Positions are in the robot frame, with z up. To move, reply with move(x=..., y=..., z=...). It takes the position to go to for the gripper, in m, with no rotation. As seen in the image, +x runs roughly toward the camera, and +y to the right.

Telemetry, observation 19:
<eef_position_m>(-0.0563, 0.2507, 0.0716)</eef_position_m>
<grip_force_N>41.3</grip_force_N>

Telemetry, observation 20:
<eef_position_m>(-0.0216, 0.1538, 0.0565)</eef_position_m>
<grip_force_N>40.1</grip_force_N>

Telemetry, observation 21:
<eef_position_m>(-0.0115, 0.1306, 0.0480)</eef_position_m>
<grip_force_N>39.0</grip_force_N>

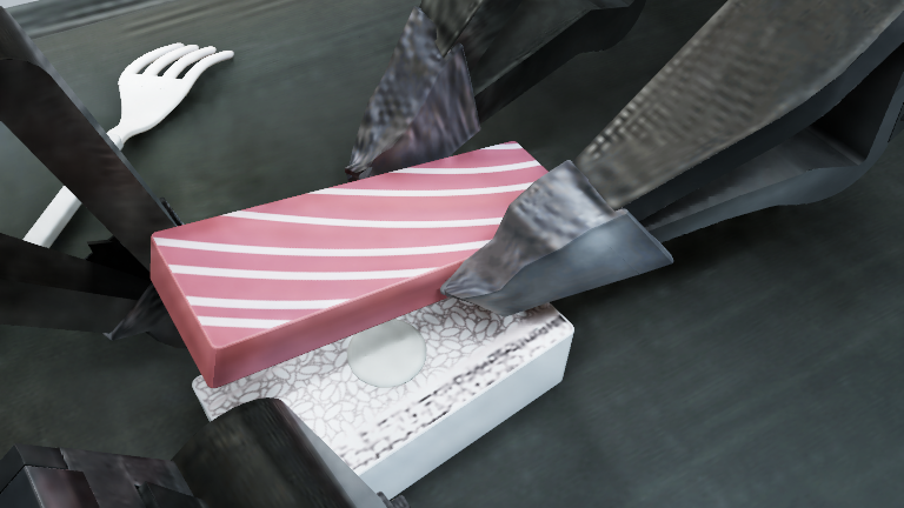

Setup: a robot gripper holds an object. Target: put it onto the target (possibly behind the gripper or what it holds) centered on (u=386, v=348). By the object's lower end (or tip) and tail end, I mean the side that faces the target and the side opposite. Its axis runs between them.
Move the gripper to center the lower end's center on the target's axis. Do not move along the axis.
move(x=-0.0071, y=0.1301, z=0.0480)

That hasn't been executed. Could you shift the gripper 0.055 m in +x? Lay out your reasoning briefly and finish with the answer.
Now at (-0.0115, 0.1306, 0.0480)
Move by (0.0550, 0.0000, 0.0000)
x: -0.0115 + 0.0550 = 0.0435
y: 0.1306 + 0.0000 = 0.1306
z: 0.0480 + 0.0000 = 0.0480
Answer: move(x=0.0435, y=0.1306, z=0.0480)

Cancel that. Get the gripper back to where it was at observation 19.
move(x=-0.0563, y=0.2507, z=0.0716)
